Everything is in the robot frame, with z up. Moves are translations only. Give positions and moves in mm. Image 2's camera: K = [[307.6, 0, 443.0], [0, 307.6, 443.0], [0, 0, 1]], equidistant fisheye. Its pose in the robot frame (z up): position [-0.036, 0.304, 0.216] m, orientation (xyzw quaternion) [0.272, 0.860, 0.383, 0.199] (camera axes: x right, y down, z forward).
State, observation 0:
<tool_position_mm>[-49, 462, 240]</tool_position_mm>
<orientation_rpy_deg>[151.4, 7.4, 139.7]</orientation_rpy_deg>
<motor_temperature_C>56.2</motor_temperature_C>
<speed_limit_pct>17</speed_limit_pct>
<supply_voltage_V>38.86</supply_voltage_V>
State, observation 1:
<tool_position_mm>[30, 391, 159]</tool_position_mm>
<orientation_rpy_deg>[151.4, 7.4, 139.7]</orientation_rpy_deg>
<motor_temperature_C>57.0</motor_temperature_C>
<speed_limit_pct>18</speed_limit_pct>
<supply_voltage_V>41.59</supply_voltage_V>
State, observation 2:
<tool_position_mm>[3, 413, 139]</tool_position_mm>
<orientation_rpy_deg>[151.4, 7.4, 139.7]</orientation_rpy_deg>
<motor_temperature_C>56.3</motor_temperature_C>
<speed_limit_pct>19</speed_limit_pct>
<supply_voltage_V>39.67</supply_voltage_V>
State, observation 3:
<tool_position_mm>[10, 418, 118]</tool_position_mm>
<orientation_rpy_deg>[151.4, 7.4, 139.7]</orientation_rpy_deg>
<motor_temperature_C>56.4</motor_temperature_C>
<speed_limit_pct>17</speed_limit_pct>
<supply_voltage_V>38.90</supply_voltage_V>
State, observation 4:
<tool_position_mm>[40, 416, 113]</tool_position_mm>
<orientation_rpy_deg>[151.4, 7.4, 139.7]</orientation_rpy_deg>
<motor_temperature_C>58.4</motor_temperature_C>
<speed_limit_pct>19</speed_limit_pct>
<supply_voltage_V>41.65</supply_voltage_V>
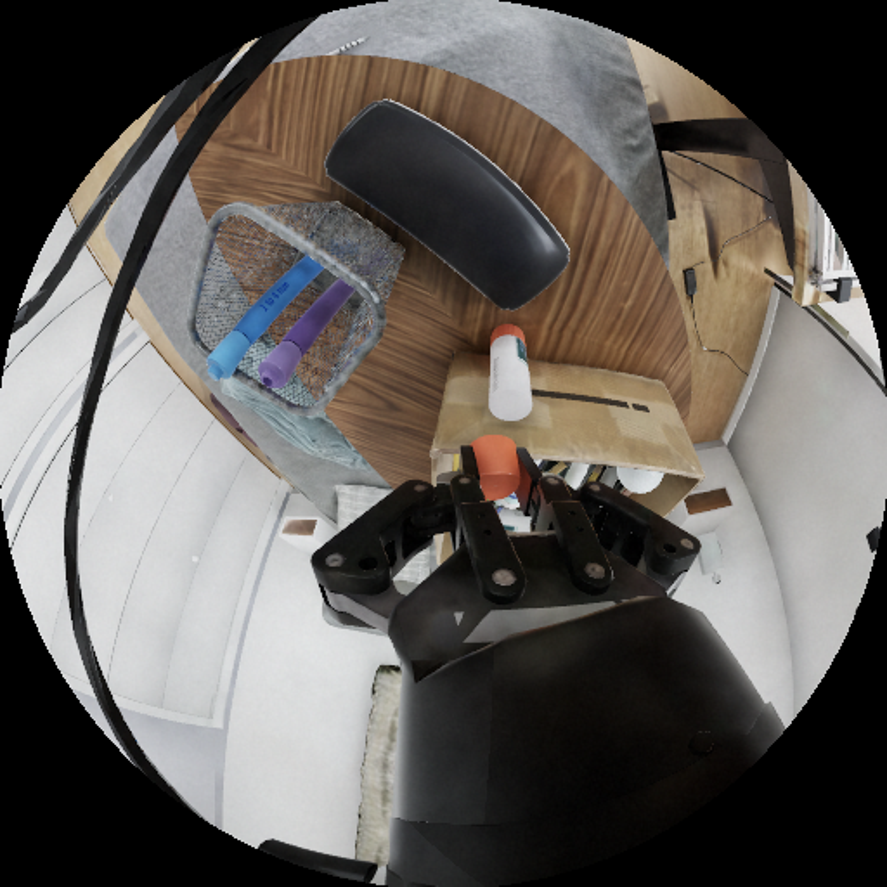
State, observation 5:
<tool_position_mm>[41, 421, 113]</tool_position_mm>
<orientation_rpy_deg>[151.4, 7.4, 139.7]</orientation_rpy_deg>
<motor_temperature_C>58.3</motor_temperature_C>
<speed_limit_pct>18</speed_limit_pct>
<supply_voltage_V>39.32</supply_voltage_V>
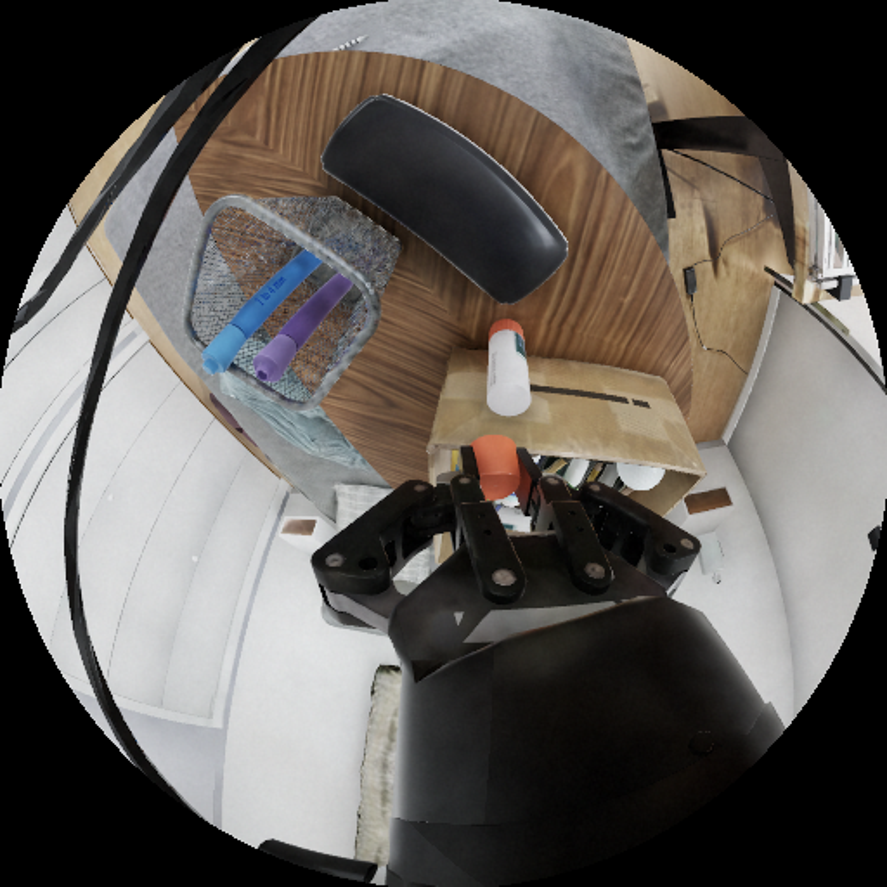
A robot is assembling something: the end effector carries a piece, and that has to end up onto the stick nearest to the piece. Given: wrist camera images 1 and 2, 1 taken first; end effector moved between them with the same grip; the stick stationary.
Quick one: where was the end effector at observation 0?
[-49, 462, 240]
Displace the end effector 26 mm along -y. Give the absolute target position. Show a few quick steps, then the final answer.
Now at [41, 421, 113]
Move by [0, -26, 0]
x: 41 + 0 = 41
y: 421 - 26 = 395
z: 113 + 0 = 113
Answer: [41, 395, 113]
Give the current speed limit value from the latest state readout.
18%
